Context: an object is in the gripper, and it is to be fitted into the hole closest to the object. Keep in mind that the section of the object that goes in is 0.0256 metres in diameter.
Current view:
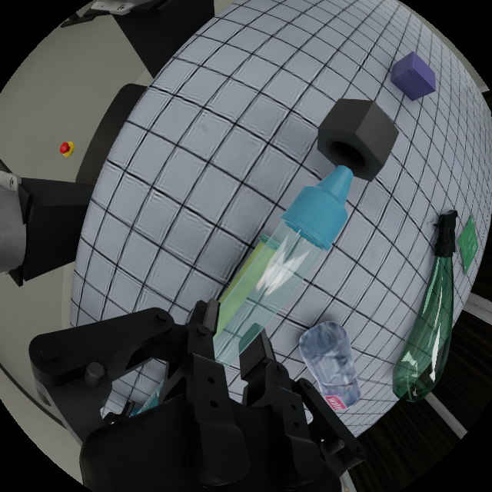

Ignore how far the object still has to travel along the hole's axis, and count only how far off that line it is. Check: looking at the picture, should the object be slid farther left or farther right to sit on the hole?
Farther left
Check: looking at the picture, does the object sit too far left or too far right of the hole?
Too far right
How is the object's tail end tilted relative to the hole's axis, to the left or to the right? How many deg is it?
1° left
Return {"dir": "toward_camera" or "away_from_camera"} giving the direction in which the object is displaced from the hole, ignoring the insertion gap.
{"dir": "toward_camera"}
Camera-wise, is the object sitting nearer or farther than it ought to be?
nearer
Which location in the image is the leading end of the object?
x=345, y=170
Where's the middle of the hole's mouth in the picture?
x=347, y=156
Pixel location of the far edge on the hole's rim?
x=342, y=164
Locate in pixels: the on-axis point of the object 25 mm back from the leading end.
x=325, y=202
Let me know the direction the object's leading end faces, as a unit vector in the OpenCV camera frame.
[0.57, -0.81, -0.12]
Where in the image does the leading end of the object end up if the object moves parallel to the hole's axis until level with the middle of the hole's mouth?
x=355, y=154
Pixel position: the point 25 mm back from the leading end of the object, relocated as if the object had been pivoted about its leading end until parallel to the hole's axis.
x=325, y=203
